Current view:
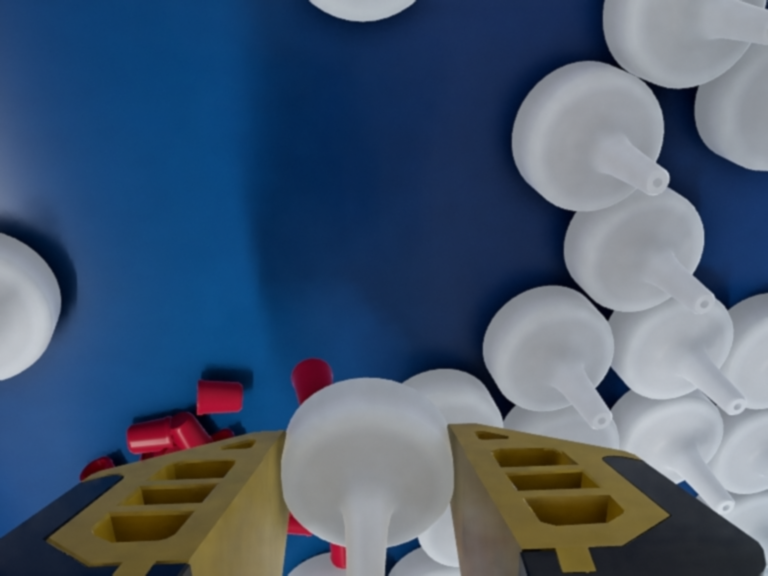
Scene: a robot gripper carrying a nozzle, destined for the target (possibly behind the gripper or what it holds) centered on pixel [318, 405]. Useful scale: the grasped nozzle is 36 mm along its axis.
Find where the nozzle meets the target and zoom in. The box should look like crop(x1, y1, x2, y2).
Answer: crop(240, 306, 510, 576)
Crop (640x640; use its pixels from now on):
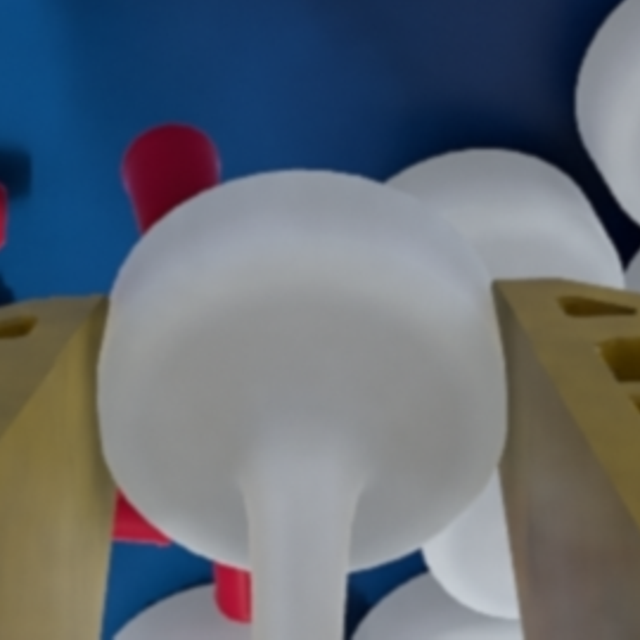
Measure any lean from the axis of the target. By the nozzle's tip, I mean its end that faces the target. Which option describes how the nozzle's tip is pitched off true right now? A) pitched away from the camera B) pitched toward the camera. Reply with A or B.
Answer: A
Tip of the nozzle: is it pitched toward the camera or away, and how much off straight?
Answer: Away, 3°
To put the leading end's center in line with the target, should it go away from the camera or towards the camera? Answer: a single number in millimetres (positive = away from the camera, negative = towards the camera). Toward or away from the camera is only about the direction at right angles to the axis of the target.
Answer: -8.2
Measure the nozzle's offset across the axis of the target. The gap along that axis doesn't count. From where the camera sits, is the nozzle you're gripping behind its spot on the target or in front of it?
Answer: Behind
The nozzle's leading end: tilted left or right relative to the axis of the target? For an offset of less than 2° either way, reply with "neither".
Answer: right
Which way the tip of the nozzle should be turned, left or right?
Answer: It should be turned to the left.
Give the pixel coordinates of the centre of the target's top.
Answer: (185, 235)
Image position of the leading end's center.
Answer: (304, 335)
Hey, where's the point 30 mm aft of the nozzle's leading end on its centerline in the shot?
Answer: (297, 619)
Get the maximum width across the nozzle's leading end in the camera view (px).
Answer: 395 px
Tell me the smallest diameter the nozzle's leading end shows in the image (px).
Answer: 317 px
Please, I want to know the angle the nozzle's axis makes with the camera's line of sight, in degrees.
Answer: 38°
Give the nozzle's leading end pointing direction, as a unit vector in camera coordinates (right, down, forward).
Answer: [0.00, -0.44, 0.90]
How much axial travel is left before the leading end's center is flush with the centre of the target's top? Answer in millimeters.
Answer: 6.1 mm
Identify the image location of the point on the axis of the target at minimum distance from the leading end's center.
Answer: (195, 280)
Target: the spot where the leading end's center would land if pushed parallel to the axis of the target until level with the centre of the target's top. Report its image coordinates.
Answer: (290, 289)
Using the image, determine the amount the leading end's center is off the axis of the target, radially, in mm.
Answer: 11.0 mm
